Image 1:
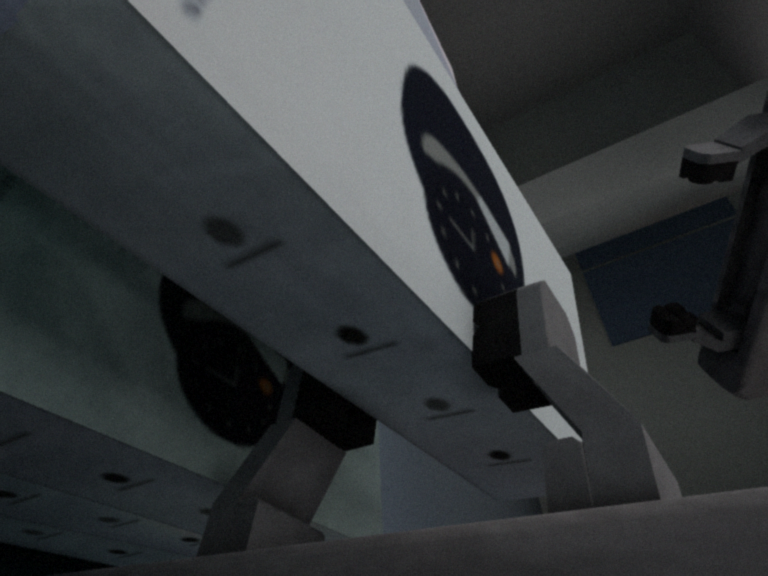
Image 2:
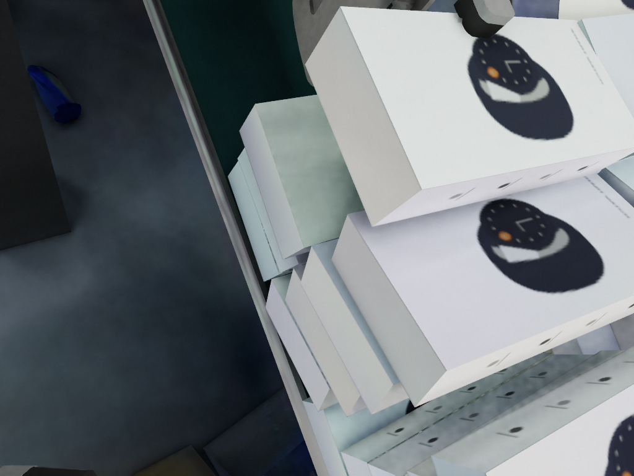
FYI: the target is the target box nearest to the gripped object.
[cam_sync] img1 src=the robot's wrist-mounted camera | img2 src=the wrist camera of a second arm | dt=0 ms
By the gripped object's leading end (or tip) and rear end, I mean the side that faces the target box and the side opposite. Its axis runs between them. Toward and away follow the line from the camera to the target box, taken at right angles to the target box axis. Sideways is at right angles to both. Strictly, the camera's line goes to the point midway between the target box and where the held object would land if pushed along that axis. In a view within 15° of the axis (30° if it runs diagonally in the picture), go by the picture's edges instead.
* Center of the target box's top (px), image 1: (242, 347)
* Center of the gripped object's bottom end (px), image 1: (358, 256)
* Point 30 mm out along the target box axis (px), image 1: (329, 312)
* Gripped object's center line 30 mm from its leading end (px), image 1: (459, 215)
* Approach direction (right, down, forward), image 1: [-0.87, 0.35, 0.34]
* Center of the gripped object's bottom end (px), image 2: (466, 127)
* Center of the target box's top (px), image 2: (403, 147)
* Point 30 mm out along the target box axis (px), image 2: (434, 125)
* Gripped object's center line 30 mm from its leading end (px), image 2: (510, 90)
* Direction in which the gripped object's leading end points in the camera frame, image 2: [-0.42, 0.37, 0.83]
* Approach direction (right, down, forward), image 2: [-0.39, 0.21, 0.90]
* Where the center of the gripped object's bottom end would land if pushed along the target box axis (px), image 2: (416, 158)
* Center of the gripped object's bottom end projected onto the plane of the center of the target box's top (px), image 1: (230, 312)

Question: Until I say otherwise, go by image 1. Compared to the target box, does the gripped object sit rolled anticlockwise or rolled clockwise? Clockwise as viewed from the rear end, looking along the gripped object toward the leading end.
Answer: Clockwise

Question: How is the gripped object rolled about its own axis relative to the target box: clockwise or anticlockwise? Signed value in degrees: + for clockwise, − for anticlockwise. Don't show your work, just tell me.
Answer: 2

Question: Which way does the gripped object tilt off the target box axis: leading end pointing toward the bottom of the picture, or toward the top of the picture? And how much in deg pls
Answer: Up, 2 deg

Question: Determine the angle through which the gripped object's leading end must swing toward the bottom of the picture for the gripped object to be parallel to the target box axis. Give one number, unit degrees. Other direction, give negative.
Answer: 2

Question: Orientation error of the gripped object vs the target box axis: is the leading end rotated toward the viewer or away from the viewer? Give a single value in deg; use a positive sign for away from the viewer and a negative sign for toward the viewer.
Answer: 10

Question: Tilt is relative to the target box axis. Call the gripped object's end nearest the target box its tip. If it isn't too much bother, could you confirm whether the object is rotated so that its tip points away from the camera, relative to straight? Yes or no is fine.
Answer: Yes

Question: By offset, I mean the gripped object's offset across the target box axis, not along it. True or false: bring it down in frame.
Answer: True

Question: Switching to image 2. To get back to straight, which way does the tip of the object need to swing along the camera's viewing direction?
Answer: Away from the camera

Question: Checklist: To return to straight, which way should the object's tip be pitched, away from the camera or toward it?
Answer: The tip should be pitched 8° away from the camera.
